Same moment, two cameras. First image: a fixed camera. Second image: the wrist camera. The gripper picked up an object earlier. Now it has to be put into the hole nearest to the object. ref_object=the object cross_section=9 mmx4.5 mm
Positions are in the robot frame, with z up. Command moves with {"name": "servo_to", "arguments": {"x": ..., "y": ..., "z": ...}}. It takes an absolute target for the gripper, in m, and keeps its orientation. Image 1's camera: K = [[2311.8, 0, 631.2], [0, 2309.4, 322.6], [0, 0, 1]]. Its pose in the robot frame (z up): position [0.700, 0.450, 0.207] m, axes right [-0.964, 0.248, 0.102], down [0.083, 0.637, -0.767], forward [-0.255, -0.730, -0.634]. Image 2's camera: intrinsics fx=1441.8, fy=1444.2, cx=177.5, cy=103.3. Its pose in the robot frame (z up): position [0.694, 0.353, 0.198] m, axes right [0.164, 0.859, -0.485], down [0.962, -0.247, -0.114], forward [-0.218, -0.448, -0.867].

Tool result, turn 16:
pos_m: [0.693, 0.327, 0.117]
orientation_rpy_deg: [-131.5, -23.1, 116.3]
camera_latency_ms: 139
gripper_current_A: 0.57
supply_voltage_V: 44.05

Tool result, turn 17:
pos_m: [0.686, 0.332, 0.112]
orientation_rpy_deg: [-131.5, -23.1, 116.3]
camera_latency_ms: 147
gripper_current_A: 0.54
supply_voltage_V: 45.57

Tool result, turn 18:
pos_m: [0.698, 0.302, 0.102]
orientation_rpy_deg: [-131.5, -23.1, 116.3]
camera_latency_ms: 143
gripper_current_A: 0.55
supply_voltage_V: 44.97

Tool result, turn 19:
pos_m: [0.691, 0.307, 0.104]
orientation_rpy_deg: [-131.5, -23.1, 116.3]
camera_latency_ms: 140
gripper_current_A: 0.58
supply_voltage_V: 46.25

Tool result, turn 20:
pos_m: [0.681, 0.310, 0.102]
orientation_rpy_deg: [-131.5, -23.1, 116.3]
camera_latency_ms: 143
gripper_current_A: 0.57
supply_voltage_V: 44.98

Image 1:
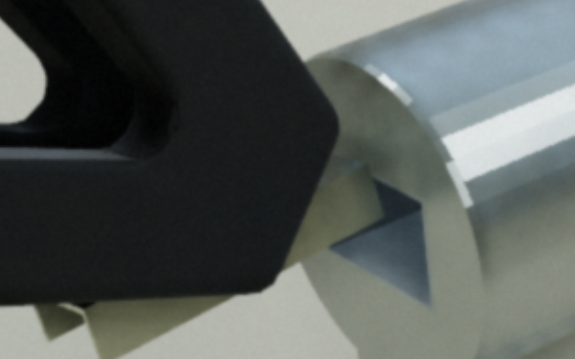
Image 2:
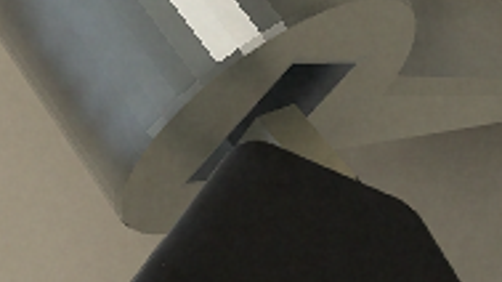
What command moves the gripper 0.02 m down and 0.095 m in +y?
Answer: {"name": "servo_to", "arguments": {"x": 0.681, "y": 0.405, "z": 0.082}}
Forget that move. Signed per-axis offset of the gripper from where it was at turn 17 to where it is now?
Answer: [-0.005, -0.022, -0.010]
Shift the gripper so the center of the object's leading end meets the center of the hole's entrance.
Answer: {"name": "servo_to", "arguments": {"x": 0.679, "y": 0.311, "z": 0.098}}
